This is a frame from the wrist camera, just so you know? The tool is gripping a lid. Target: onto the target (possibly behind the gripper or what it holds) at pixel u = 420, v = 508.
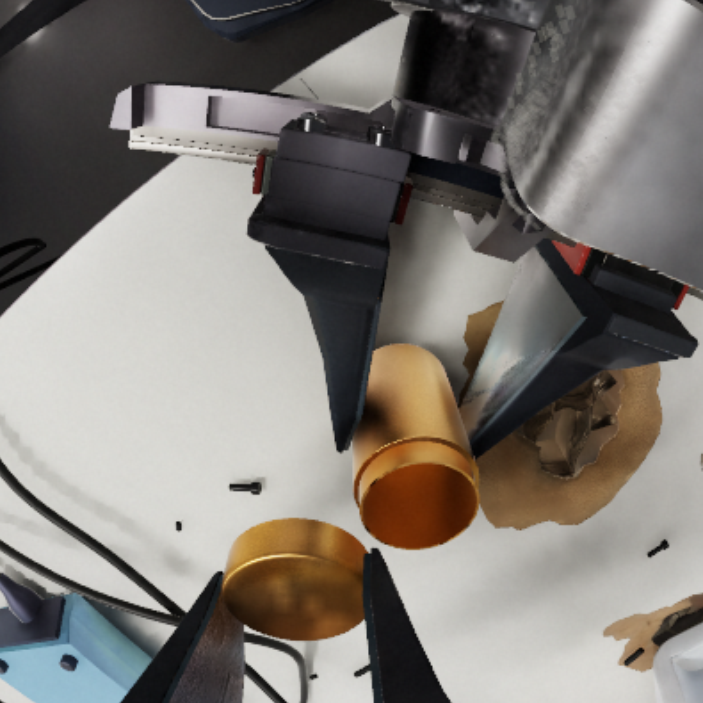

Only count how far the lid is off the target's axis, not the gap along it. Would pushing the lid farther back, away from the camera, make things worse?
Yes

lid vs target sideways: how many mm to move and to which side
29.2 mm, right

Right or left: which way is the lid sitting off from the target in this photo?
left

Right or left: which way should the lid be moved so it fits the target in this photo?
right
